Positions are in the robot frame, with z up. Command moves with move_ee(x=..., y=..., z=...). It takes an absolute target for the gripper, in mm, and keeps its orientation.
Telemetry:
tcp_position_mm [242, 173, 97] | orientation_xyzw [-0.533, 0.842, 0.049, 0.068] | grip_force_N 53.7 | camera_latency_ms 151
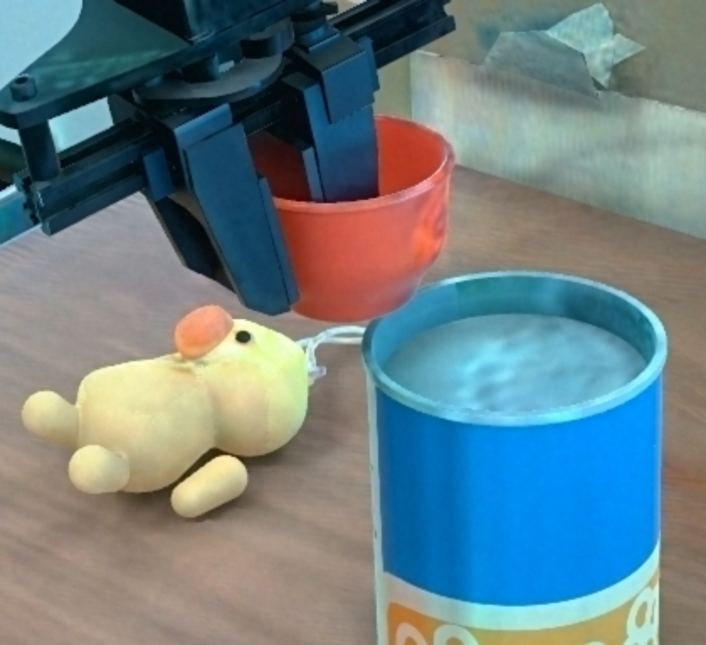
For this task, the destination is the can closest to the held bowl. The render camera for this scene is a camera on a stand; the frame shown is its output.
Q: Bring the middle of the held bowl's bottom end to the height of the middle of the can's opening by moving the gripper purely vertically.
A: move_ee(x=242, y=173, z=88)
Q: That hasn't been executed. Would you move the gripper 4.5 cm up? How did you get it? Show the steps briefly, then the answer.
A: Now at [242, 173, 97]
Move by [0, 0, 45]
x: 242 + 0 = 242
y: 173 + 0 = 173
z: 97 + 45 = 142
Answer: move_ee(x=242, y=173, z=142)
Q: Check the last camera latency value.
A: 151 ms
